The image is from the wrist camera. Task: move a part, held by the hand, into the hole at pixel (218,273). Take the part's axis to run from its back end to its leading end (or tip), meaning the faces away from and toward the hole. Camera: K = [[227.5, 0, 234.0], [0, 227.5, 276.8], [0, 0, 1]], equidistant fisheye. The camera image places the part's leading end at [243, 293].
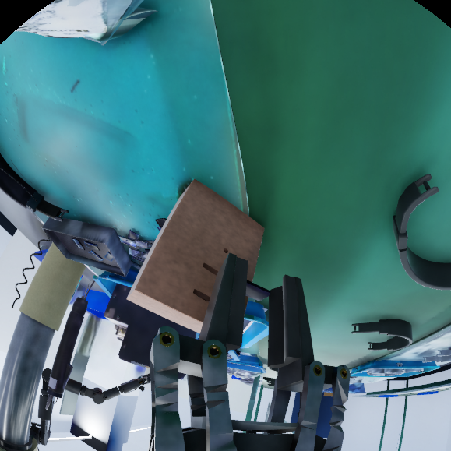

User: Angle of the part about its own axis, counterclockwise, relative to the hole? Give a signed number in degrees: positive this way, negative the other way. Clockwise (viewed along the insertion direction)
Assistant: 1
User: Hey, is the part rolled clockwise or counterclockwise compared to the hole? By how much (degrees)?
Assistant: Counterclockwise, 1°
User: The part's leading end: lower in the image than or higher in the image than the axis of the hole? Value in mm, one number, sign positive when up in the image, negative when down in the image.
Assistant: -21
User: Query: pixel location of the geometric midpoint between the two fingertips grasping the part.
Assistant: [259, 278]
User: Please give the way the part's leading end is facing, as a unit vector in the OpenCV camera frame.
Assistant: [-0.49, 0.38, 0.78]
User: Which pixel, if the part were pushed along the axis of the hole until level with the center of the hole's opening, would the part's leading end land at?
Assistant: [227, 298]
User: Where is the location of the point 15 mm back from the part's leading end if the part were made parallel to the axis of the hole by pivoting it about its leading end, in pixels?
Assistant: [257, 288]
